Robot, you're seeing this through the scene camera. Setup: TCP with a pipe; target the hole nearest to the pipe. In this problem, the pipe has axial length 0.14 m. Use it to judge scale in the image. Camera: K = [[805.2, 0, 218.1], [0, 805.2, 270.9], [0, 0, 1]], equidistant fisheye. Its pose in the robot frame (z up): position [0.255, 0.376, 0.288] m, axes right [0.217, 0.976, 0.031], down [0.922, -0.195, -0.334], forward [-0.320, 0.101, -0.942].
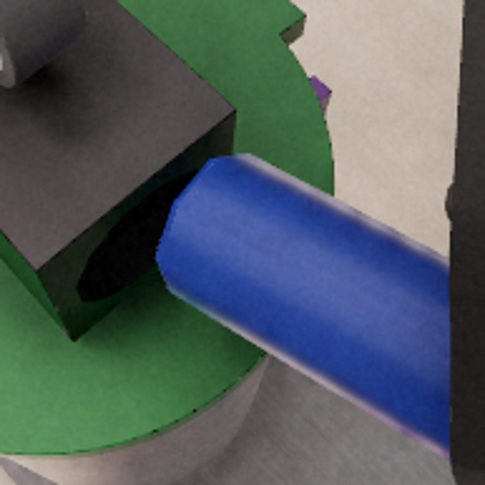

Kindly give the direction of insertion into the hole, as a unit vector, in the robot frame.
[-0.86, -0.51, -0.01]

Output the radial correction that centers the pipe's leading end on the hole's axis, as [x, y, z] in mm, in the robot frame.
[2.9, -4.8, -10.7]

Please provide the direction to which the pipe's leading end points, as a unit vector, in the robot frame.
[-0.72, -0.66, -0.21]

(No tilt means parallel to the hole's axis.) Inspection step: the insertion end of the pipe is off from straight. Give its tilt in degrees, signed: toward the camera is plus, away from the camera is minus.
-8°

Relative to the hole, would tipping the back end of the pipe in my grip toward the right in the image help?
No

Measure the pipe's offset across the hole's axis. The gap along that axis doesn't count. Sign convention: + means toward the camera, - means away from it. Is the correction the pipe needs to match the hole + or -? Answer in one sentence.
The correction is -.

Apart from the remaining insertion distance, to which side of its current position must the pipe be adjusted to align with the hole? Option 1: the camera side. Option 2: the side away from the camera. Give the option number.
2
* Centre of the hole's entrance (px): [146, 237]
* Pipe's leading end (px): [201, 218]
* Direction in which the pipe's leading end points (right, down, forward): [-0.81, -0.47, 0.36]
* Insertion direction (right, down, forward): [-0.68, -0.69, 0.23]
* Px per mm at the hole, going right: 6.1
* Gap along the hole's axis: 6.9 mm
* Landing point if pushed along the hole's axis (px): [170, 187]
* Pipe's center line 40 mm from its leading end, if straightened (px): [392, 411]
